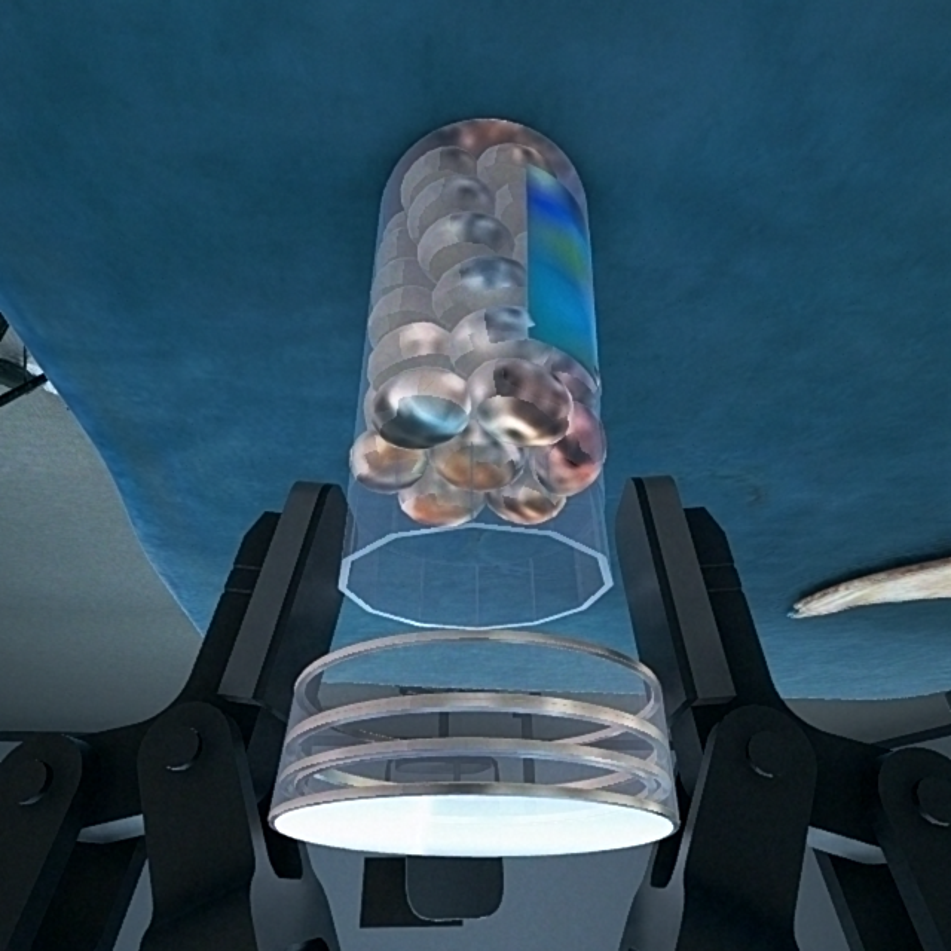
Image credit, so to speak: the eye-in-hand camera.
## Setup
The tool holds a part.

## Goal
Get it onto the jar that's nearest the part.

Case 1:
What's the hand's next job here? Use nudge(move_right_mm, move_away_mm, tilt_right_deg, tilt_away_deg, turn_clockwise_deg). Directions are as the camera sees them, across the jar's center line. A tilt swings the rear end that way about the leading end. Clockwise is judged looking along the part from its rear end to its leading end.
nudge(-0.3, 4.9, 1, 5, 0)
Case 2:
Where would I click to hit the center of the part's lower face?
(478, 700)
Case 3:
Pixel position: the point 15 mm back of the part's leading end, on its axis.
(477, 809)
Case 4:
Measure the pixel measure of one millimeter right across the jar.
5.6
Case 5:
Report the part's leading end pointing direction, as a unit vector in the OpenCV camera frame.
[0.01, -0.79, 0.61]
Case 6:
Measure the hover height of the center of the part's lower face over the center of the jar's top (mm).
20.7 mm
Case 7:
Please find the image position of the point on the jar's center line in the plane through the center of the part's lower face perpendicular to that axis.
(476, 707)
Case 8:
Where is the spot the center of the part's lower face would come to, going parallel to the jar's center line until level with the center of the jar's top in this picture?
(477, 575)
